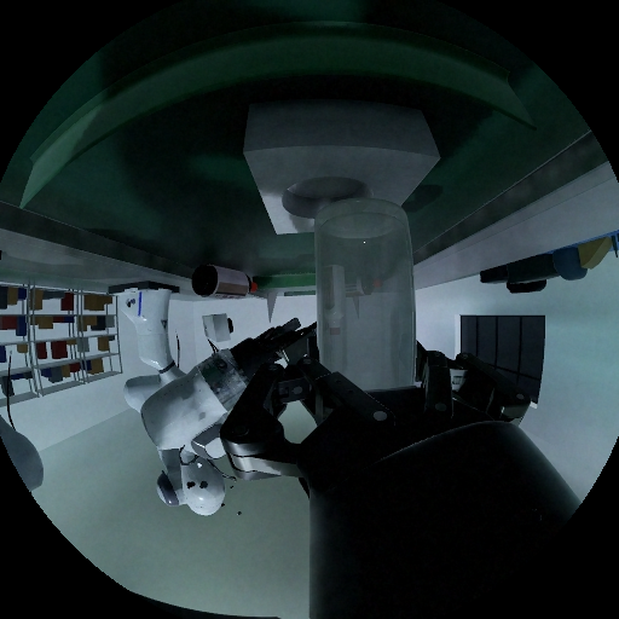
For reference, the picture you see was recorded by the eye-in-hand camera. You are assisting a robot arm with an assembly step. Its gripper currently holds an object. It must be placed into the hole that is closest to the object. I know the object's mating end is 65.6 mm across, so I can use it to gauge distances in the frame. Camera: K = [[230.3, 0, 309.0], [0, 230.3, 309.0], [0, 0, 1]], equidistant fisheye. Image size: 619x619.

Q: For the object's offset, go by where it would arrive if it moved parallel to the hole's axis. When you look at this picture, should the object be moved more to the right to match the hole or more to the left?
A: left
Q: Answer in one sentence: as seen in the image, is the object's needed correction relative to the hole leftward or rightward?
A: Its needed correction is leftward.
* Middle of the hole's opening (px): (327, 201)
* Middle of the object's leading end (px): (360, 217)
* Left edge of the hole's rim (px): (282, 207)
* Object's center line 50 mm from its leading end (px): (364, 286)
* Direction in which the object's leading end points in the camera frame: [-0.03, -1.00, 0.02]
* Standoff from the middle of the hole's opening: 14.6 mm
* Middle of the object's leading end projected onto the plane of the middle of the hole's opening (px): (357, 199)
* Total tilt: 1.2 deg
